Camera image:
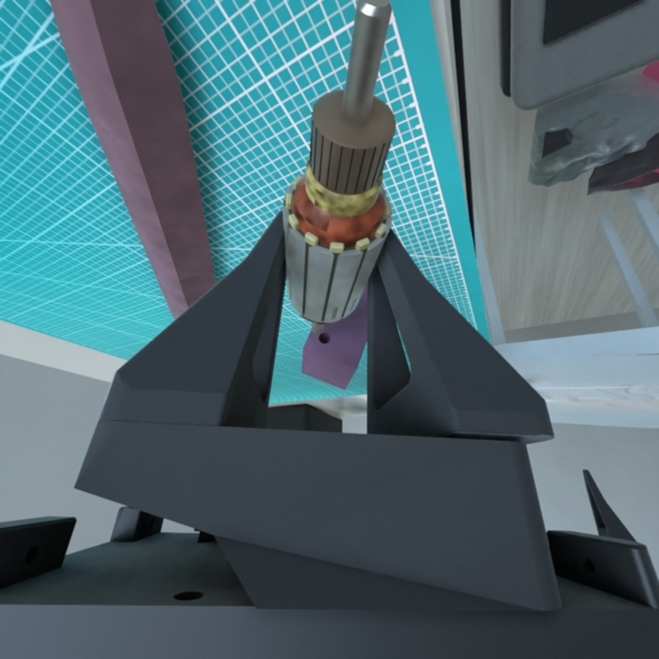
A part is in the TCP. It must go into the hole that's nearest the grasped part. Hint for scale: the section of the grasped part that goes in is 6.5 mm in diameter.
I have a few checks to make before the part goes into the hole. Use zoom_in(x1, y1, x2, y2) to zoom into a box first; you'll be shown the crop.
zoom_in(260, 270, 360, 370)
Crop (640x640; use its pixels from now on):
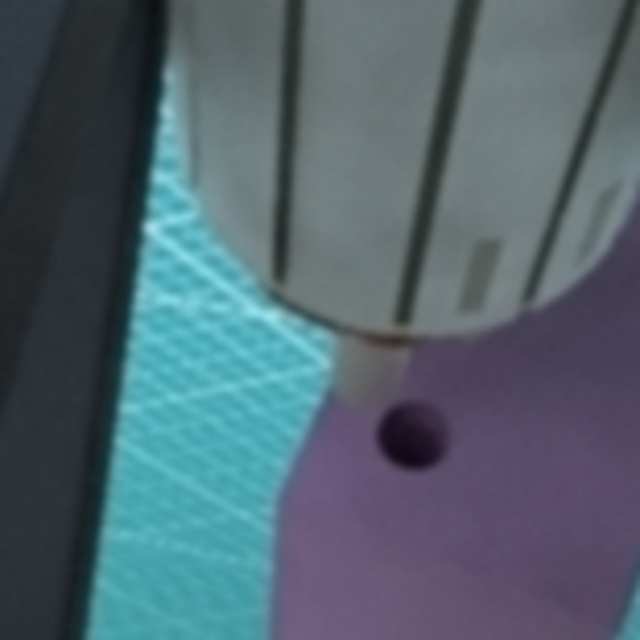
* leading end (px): (365, 377)
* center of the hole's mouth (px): (414, 436)
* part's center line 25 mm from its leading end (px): (385, 262)
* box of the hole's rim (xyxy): [376, 401, 452, 471]
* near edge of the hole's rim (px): (408, 471)
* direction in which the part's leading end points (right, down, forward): [-0.10, 0.35, 0.93]
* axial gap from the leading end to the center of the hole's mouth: 11.9 mm
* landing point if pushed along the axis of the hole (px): (357, 430)
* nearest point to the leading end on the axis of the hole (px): (424, 383)
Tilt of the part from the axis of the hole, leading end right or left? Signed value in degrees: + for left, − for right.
1
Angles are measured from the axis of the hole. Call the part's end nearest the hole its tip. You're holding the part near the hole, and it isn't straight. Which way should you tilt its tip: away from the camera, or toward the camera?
toward
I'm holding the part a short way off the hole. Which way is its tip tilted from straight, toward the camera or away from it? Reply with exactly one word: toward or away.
away
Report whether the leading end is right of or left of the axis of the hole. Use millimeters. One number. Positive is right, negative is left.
-5.3
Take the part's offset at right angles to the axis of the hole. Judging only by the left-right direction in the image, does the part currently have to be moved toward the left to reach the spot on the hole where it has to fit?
No
